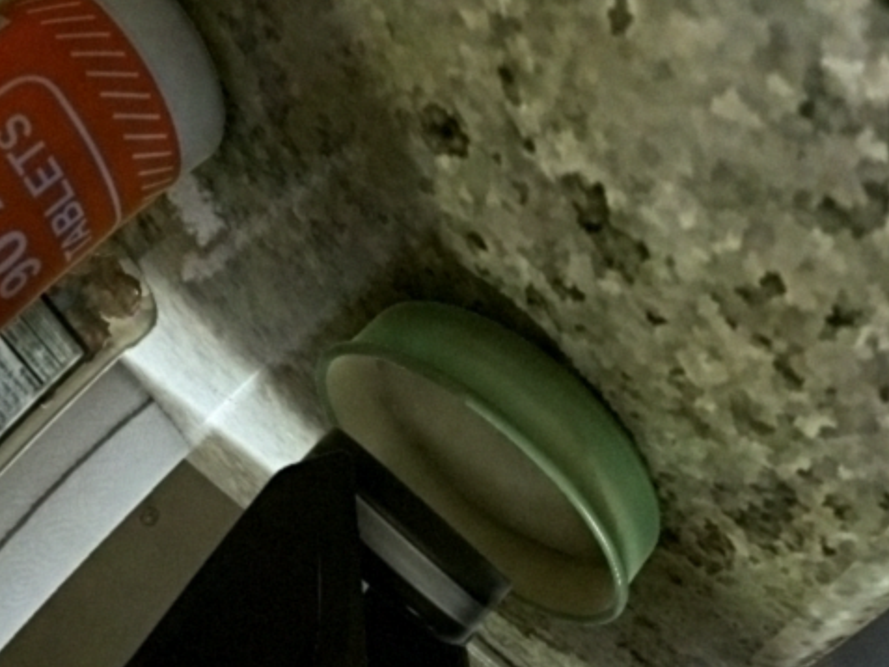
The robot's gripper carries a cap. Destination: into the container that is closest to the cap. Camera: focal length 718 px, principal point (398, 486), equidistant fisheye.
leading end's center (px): (424, 504)
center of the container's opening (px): (457, 499)
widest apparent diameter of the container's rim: 372 px
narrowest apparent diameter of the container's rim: 125 px
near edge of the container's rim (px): (512, 442)
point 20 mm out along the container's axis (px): (388, 577)
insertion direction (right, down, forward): [0.65, -0.71, 0.28]
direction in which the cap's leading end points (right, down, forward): [0.67, -0.74, 0.01]
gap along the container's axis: 8.9 mm
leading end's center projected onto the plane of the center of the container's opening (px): (457, 467)
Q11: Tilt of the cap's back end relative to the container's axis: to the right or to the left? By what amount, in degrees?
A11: 0°
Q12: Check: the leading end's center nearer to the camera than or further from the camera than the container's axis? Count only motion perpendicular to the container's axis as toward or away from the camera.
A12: nearer
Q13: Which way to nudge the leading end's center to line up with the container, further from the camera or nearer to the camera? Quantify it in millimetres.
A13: further, 12.8 mm
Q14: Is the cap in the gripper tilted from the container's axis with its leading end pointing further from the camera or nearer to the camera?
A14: nearer
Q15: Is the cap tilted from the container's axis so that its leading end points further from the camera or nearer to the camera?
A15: nearer
